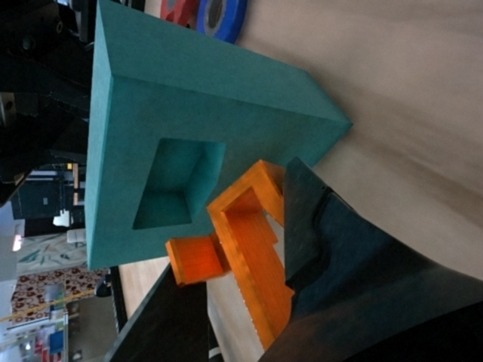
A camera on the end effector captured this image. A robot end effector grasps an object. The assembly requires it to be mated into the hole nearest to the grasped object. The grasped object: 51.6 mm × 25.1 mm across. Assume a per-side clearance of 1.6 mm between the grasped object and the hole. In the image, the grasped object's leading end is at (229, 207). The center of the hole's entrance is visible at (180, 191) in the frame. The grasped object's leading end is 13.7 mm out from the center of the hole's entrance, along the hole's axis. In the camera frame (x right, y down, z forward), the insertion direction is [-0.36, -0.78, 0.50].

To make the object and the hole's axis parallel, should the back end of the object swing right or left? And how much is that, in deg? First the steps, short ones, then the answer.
Leading end at (229, 207)
30 mm back along its center line: (264, 286)
If it were straight, that would be at (261, 287)
The difference has a component of 4.1 px right
At about 3.15 px/mm, that's 4.1 / 3.15 = 1.3 mm
Its back end leans asin(1.3 / 30) = 2° that way, so its leading end points left
Answer: left, 2°
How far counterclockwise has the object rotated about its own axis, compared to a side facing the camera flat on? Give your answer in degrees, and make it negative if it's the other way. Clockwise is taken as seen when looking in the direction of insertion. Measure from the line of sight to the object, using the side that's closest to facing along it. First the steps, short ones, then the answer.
Across its leading end, its midline runs from (188, 240) to (280, 165)
Square to the camera, that would run from (164, 237) to (290, 179)
So it's rolled about 35° counterclockwise
Answer: 35
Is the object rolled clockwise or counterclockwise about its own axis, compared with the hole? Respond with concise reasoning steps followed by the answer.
Across its leading end, its midline runs from (188, 240) to (280, 165)
Matched to the hole, that would run from (204, 238) to (264, 163)
So it's rolled about 18° clockwise
Answer: clockwise
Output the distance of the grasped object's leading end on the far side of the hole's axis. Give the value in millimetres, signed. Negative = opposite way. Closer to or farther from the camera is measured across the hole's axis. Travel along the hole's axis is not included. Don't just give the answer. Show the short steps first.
Leading end at (229, 207), hole at (180, 191)
Gap along the axis ≈ 13.7 mm
Pushed straight in, it lands at (217, 179)
Its miss has a component of 0.1 px closer to the camera
Scale that way ≈ 1.37 px/mm
Offset = 0.1 / 1.37 = 0.1 mm
Answer: -0.1
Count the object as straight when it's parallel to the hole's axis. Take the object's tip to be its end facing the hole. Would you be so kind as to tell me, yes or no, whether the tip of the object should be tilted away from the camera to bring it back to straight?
Yes
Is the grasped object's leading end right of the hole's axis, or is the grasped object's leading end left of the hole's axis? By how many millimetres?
right, 15.3 mm
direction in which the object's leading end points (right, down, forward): [-0.40, -0.80, 0.44]
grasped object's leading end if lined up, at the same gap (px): (189, 222)
